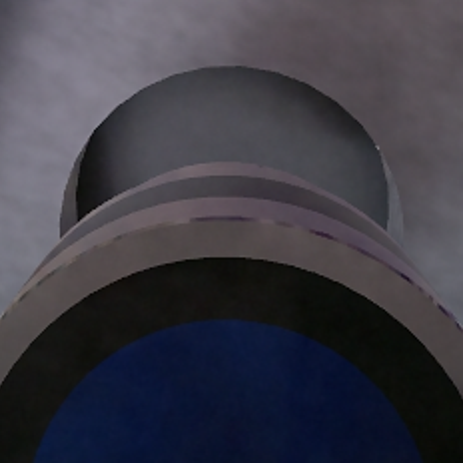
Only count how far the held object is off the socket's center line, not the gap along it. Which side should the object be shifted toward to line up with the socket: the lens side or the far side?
the lens side
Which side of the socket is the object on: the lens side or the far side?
the far side
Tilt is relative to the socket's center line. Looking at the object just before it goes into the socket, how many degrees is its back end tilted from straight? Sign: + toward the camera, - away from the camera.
+7°
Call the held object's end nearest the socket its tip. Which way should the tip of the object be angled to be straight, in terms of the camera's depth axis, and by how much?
Toward the camera, 7°
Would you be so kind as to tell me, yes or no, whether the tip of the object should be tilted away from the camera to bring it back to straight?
No
